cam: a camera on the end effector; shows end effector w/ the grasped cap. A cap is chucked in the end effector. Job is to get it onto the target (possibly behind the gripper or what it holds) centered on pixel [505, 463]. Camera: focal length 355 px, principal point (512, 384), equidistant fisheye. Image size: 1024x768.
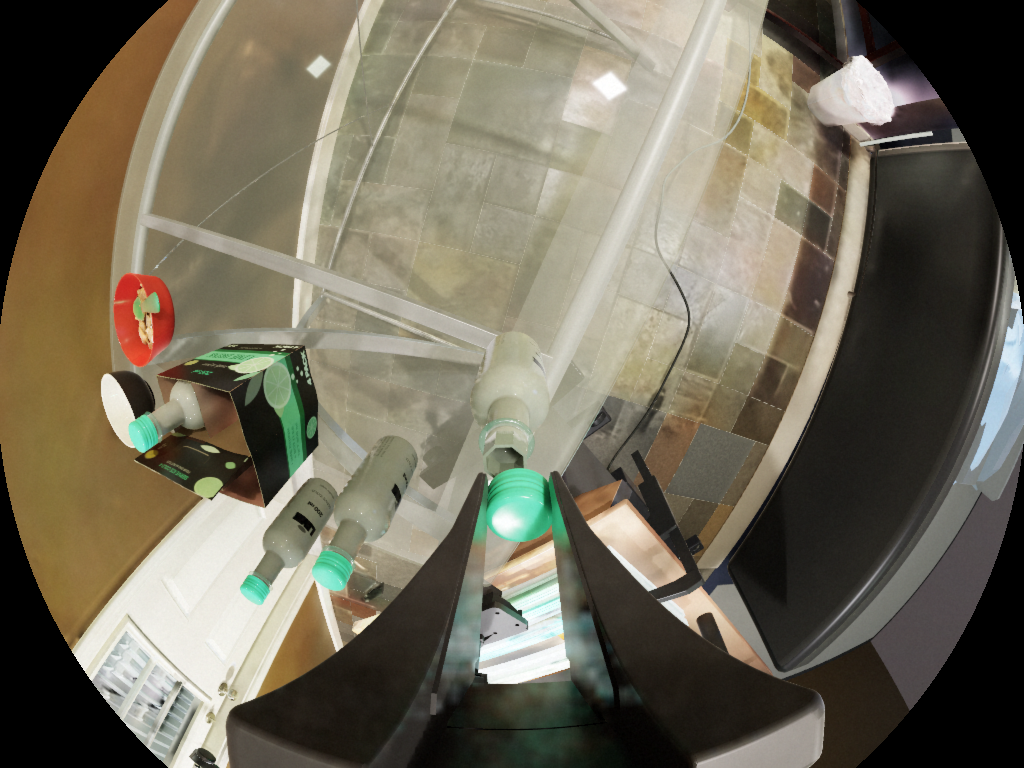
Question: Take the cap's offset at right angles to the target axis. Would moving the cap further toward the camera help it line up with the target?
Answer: Yes
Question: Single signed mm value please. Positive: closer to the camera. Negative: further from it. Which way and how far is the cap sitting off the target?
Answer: -4.4
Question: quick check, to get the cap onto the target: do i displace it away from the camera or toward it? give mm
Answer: toward the camera, 4.4 mm
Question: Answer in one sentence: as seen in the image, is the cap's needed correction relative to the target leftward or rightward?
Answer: Its needed correction is leftward.
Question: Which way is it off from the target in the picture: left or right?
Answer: Right
